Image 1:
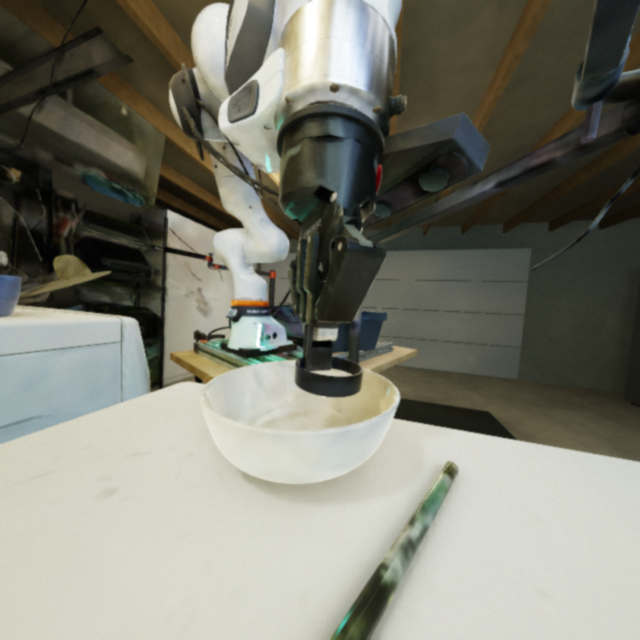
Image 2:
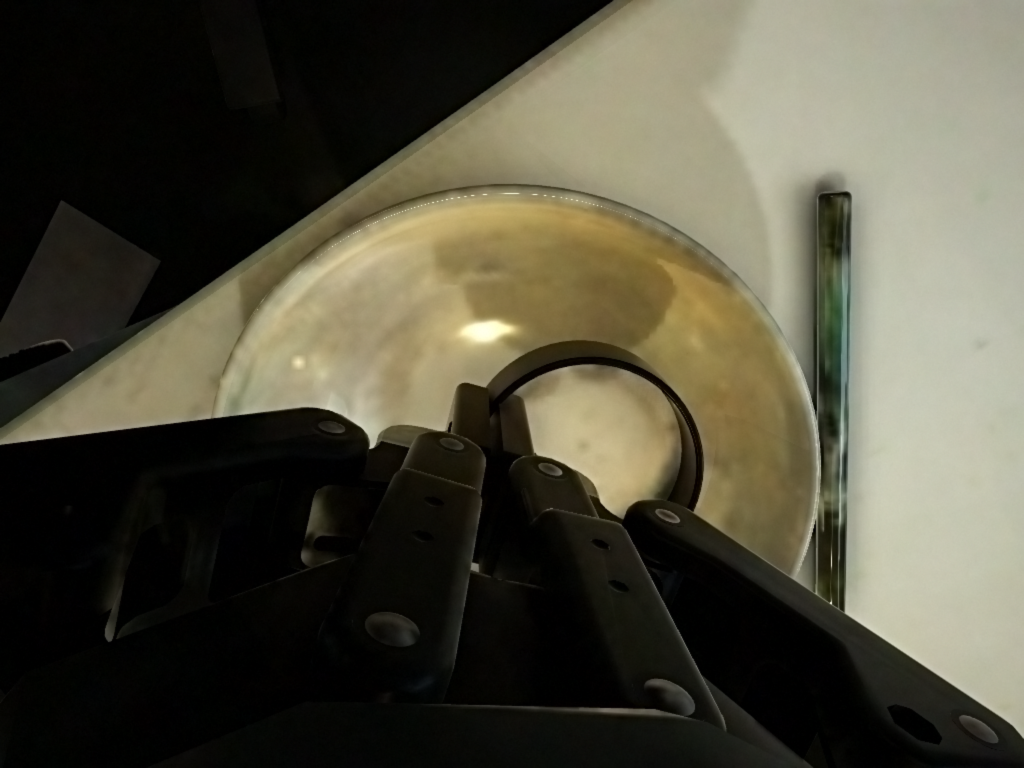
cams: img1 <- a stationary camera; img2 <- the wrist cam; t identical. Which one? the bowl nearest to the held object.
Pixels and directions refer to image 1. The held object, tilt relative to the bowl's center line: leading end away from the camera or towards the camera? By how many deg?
Away, 2°

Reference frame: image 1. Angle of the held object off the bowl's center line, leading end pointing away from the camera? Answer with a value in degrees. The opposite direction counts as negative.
+2

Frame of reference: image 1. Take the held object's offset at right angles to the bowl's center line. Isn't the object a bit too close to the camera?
Yes

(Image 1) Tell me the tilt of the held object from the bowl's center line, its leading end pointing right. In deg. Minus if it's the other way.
-3

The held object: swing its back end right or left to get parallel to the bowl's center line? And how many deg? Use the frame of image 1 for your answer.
Left, 3°

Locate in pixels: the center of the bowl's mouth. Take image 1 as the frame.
(302, 382)

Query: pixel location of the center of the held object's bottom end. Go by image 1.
(327, 382)

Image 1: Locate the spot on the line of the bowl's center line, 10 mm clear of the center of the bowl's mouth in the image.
(302, 370)

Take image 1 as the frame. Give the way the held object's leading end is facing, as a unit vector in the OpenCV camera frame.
[-0.10, 0.99, 0.10]

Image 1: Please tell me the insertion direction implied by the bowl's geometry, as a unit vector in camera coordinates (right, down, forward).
[-0.05, 1.00, 0.06]

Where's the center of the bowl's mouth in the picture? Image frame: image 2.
(509, 498)

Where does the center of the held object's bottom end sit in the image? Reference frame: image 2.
(575, 449)

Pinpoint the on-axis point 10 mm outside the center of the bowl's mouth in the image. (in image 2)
(510, 519)

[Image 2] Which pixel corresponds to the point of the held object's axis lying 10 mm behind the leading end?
(582, 466)

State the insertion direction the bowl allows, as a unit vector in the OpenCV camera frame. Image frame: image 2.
[-0.02, -0.30, 0.95]

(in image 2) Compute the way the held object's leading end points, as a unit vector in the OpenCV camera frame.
[-0.09, -0.29, 0.95]

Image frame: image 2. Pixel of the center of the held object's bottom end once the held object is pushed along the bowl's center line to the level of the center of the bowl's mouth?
(574, 446)

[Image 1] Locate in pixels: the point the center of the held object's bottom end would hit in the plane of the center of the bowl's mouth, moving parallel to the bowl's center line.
(327, 385)

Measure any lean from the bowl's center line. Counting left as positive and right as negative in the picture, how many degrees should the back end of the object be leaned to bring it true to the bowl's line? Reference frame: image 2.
4°

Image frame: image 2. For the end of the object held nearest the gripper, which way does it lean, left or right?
right
